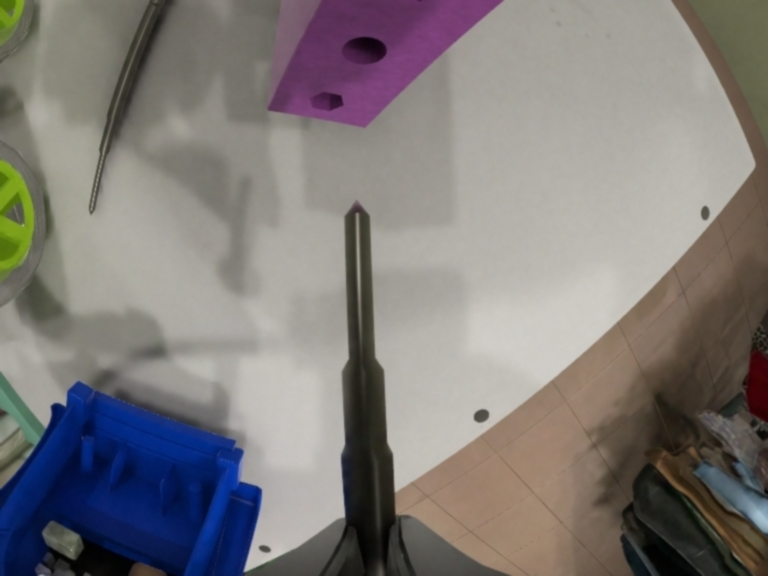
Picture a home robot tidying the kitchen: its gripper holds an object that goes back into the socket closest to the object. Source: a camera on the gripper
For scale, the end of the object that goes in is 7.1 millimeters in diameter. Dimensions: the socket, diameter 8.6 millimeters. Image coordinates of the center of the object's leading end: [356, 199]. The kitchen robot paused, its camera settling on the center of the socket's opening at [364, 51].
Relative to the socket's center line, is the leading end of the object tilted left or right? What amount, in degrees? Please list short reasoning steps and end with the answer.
Leading end at [356, 199]
50 mm back along its center line: [368, 485]
If it were straight, that would be at [365, 485]
The difference has a component of 3.1 px right
At about 5.78 px/mm, that's 3.1 / 5.78 = 0.5 mm
Its back end leans asin(0.5 / 50) = 1° that way, so its leading end points left
Answer: left, 1°
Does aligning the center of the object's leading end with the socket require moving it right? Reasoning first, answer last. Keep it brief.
Leading end at [356, 199], socket at [364, 51]
Gap along the axis ≈ 29.5 mm
Pushed straight in, it lands at [355, 66]
Its miss has a component of 8.7 px left
Scale that way ≈ 5.08 px/mm
Offset = 8.7 / 5.08 = 1.7 mm
Answer: yes
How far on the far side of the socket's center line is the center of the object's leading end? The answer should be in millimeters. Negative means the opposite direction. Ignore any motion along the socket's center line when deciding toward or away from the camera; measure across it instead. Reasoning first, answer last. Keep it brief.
Leading end at [356, 199], socket at [364, 51]
Gap along the axis ≈ 29.5 mm
Pushed straight in, it lands at [355, 66]
Its miss has a component of 14.9 px to the far side
Scale that way ≈ 3.06 px/mm
Offset = 14.9 / 3.06 = 4.9 mm
Answer: 4.9
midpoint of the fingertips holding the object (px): [372, 545]
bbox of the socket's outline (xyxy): [341, 36, 386, 64]
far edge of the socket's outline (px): [364, 64]
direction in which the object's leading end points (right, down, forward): [-0.04, -0.99, 0.10]
